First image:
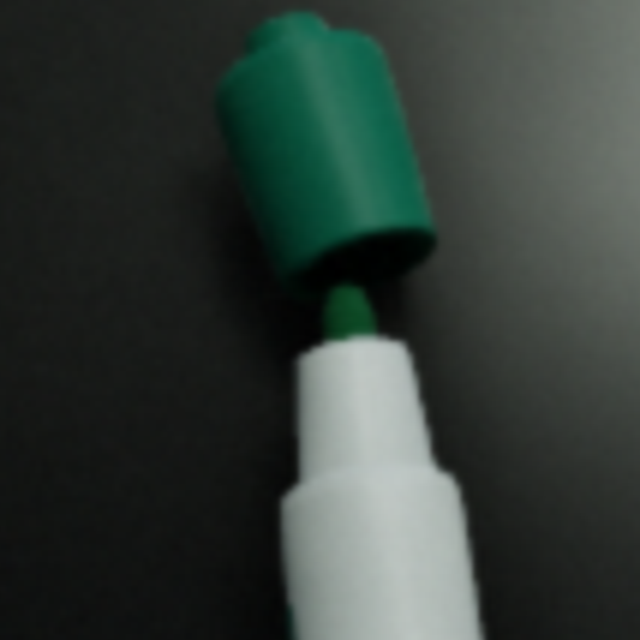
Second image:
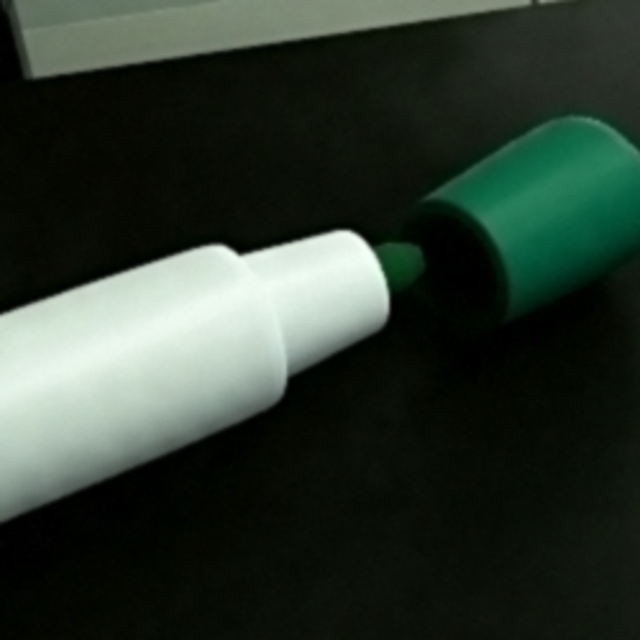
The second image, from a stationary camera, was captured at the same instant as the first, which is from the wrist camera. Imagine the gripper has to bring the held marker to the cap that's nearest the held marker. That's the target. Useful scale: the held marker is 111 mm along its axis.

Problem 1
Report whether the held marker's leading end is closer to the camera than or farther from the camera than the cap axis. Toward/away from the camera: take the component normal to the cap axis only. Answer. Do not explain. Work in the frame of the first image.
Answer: Closer

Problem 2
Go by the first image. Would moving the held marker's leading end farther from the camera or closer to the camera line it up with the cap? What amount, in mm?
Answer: 2 mm farther

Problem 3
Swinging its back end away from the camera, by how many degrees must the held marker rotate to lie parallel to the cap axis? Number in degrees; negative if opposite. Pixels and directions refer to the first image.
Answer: +2

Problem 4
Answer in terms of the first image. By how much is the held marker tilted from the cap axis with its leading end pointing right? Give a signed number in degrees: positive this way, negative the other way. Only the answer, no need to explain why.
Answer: +9

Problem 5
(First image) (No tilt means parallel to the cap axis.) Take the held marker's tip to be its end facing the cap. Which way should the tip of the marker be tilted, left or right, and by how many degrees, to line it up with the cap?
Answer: Left, 9 degrees

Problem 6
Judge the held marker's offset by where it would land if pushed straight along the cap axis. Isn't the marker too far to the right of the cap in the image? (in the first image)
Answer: No

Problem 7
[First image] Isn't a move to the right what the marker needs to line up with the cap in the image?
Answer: Yes
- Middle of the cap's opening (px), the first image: (360, 266)
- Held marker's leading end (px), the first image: (344, 290)
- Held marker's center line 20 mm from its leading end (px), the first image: (367, 483)
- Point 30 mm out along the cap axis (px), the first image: (445, 546)
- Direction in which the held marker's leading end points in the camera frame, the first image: [-0.10, -0.95, 0.28]
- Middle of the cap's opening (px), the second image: (450, 269)
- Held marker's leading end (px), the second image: (417, 258)
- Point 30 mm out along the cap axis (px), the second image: (226, 396)
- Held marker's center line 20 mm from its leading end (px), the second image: (252, 321)
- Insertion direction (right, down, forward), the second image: [0.76, -0.43, 0.49]
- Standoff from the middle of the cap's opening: 3 mm
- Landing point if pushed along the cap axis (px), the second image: (435, 248)
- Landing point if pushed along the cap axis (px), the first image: (337, 267)

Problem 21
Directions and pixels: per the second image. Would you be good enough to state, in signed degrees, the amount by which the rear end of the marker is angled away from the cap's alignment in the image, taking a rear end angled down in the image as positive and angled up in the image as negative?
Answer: -7°
